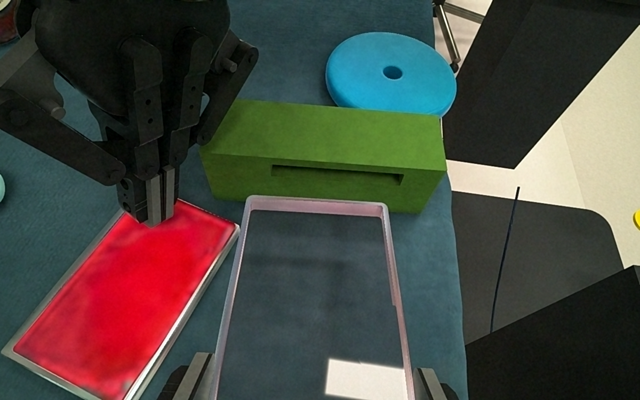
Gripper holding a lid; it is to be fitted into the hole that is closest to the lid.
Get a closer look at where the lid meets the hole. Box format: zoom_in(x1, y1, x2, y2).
zoom_in(100, 20, 480, 400)
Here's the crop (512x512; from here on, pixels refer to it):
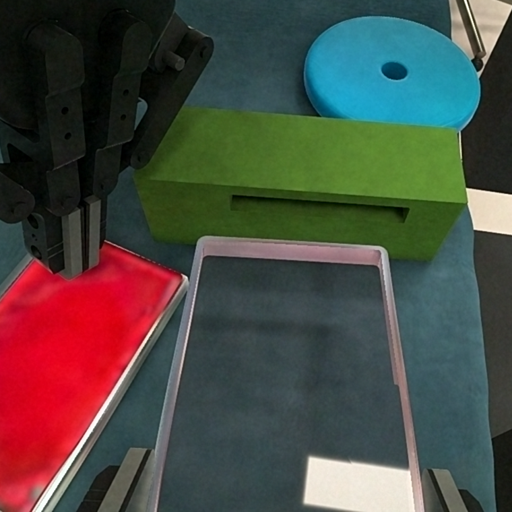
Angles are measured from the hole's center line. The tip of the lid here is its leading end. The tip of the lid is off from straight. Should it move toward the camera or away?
toward
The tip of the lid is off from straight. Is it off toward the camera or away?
away
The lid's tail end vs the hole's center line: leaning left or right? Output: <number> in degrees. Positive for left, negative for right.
-1
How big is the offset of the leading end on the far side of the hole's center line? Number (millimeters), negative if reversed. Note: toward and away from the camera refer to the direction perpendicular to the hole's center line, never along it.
-0.7
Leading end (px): [292, 248]
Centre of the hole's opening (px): [319, 209]
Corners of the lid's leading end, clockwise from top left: [200, 233], [384, 244], [379, 262], [202, 252]
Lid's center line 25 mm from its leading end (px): [291, 293]
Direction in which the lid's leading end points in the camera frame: [0.02, -0.74, 0.67]
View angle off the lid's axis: 48 deg
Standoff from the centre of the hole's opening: 22.1 mm
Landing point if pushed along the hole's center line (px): [294, 207]
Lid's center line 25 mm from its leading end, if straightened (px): [289, 299]
